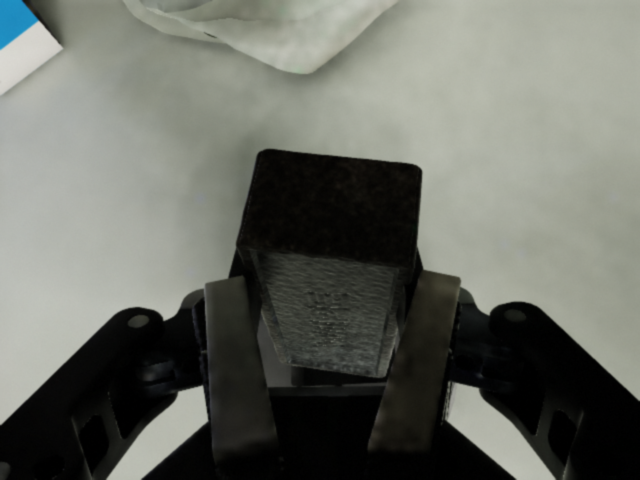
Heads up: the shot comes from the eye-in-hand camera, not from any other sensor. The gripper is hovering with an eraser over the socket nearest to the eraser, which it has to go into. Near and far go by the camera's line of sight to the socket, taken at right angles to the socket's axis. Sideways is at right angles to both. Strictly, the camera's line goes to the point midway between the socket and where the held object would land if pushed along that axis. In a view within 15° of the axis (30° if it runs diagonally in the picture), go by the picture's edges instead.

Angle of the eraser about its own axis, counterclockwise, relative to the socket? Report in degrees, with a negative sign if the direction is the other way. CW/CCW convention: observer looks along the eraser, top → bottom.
-9
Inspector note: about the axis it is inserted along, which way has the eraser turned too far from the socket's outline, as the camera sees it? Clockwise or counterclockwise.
clockwise
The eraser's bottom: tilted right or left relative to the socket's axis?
left
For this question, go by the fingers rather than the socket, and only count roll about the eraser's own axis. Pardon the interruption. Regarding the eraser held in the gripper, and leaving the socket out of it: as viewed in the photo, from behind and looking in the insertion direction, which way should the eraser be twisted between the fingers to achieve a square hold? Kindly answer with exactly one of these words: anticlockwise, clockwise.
anticlockwise
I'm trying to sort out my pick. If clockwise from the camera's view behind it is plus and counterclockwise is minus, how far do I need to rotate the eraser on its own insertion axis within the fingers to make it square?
-9°
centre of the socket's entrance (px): (342, 349)
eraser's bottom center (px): (337, 338)
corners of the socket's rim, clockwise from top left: (292, 319), (393, 312), (397, 382), (290, 387)
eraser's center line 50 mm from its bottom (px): (335, 300)
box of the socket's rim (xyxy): [290, 312, 397, 387]
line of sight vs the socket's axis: 18°
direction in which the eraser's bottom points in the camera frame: [0.04, 0.45, 0.89]
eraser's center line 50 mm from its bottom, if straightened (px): (315, 302)
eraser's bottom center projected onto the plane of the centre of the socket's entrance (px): (343, 349)
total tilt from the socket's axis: 9°
